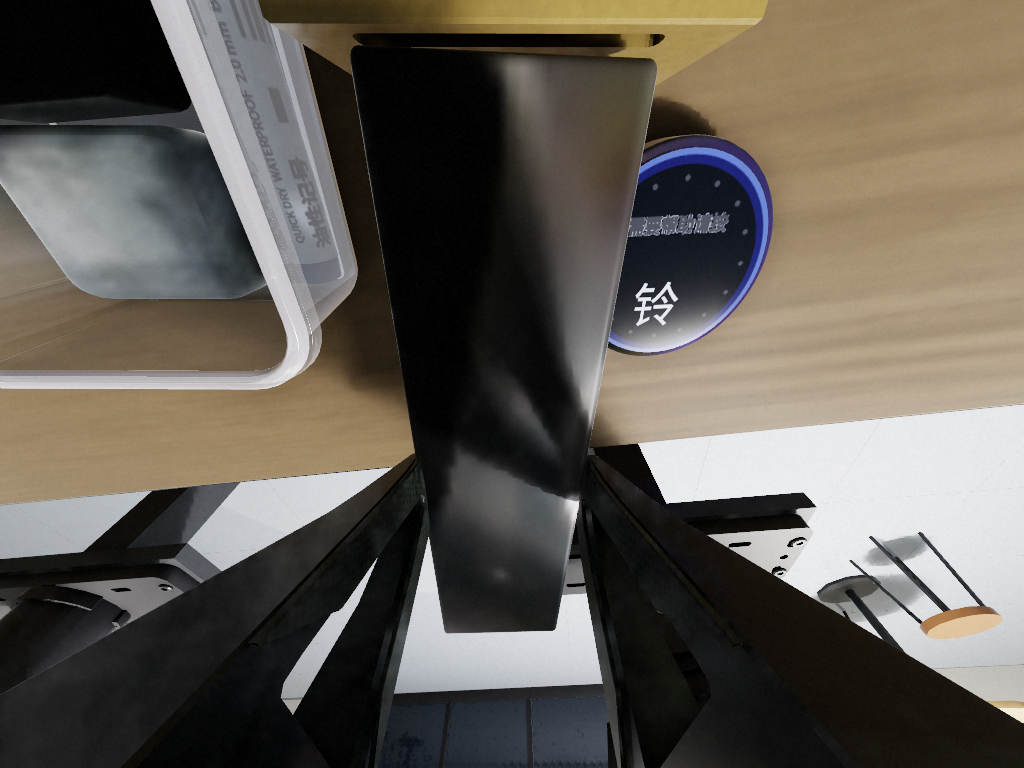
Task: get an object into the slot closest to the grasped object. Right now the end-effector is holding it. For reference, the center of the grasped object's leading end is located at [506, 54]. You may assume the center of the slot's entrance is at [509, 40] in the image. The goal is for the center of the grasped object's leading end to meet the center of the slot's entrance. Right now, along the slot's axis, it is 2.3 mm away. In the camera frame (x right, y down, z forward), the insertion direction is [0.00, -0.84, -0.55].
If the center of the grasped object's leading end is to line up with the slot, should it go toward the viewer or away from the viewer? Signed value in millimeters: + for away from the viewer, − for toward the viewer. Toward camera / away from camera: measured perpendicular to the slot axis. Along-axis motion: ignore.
3.1
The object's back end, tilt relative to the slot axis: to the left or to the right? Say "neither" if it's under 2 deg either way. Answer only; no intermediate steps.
neither
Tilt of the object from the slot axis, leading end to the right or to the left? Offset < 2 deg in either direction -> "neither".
neither
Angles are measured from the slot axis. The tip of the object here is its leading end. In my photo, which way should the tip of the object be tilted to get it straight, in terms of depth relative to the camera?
Toward the camera
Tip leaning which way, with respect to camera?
Away from the camera.
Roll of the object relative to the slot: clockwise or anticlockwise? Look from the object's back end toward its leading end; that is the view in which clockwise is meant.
clockwise
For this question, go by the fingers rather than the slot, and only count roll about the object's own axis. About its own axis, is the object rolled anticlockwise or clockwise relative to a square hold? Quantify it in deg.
clockwise, 1.1 deg
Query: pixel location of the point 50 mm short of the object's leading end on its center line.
[503, 351]
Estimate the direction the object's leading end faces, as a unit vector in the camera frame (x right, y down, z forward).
[0.02, -0.87, -0.49]
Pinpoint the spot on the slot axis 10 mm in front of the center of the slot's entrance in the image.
[509, 121]
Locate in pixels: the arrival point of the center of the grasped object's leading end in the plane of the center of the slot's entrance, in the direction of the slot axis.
[506, 33]
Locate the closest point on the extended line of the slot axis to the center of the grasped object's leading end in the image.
[509, 60]
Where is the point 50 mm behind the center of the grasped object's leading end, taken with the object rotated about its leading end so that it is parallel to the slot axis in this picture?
[508, 345]
